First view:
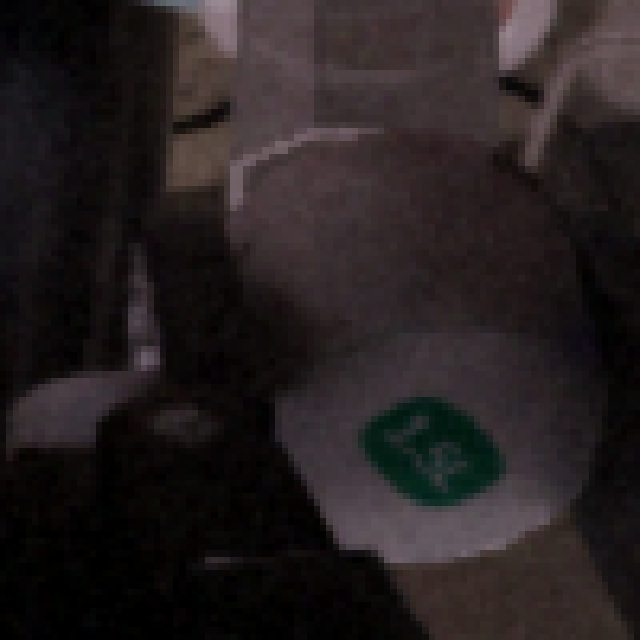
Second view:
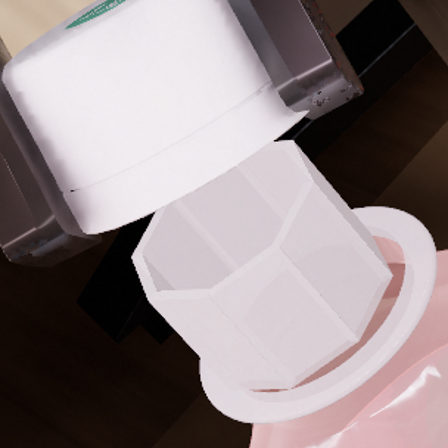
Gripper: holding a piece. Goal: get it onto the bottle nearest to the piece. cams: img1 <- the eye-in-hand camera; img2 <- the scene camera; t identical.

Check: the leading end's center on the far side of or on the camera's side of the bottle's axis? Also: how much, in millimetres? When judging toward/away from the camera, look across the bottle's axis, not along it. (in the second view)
far side, 0.3 mm
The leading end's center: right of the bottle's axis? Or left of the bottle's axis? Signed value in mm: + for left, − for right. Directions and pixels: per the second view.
-2.4
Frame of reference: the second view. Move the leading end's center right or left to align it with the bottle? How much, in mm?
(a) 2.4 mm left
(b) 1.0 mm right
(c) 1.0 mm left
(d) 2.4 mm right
a
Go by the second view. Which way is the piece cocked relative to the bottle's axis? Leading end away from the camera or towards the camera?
towards
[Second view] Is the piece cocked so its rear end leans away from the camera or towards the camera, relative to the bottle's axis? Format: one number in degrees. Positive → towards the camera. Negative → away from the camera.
-22
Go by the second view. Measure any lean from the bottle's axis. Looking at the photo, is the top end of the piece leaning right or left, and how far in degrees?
Right, 11°
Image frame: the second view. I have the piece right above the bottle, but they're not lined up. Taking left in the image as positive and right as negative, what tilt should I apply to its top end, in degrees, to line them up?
11°
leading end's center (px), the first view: [387, 266]
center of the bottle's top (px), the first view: [361, 193]
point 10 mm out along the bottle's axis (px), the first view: [360, 294]
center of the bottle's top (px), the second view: [220, 220]
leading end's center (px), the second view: [200, 165]
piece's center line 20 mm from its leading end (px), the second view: [115, 18]
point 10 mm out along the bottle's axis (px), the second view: [173, 166]
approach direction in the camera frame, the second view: [0.62, 0.59, 0.51]
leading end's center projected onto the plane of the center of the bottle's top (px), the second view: [235, 205]
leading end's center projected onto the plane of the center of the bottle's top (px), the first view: [387, 191]
